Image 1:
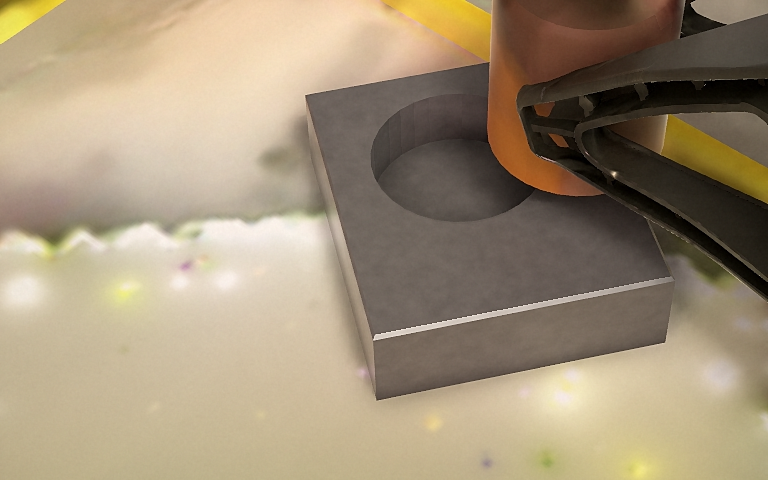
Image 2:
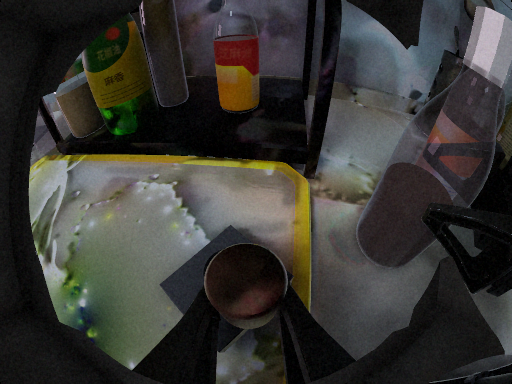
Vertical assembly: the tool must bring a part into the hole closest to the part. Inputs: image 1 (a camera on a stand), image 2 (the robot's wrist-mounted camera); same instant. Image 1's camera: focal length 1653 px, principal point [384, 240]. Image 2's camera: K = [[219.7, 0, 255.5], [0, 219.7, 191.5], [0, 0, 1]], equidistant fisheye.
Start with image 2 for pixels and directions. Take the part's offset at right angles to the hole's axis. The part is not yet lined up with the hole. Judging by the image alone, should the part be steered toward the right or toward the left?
Toward the left
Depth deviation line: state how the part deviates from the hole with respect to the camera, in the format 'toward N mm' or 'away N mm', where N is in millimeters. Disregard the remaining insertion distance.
toward 21.9 mm
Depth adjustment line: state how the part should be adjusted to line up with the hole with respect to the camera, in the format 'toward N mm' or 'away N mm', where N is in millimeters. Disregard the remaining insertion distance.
away 21.9 mm
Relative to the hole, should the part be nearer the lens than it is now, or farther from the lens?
Farther
